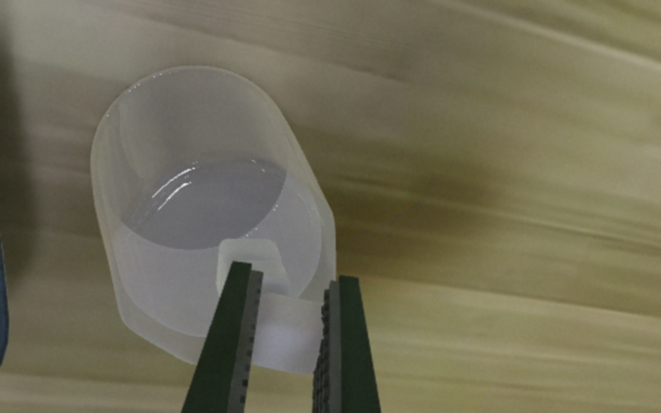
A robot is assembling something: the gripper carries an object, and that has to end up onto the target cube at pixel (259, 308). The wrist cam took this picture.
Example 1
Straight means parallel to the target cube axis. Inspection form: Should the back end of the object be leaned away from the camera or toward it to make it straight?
The back end should be leaned 5° away from the camera.

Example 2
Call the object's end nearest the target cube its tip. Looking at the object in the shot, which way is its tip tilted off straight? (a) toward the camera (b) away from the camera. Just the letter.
b

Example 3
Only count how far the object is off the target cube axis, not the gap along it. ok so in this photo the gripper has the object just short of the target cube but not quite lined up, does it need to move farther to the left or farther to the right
farther to the left

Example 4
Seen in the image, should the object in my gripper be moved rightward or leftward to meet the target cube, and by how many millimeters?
Leftward, 6.1 mm

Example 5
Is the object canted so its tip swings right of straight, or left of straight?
Right

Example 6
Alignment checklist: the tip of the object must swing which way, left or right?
left

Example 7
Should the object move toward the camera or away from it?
toward

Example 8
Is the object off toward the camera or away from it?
away

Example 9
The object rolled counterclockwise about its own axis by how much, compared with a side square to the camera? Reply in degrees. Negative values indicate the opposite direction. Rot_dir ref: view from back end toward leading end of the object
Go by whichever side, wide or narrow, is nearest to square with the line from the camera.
-10

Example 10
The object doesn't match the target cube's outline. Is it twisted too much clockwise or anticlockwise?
clockwise

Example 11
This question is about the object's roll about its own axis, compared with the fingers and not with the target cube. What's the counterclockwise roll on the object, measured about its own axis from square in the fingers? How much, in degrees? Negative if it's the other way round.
-5
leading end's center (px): x=288, y=315
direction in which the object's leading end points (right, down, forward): [-0.02, -0.38, 0.92]
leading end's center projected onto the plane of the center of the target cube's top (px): x=284, y=305
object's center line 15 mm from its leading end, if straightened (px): x=302, y=348
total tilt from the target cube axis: 15°
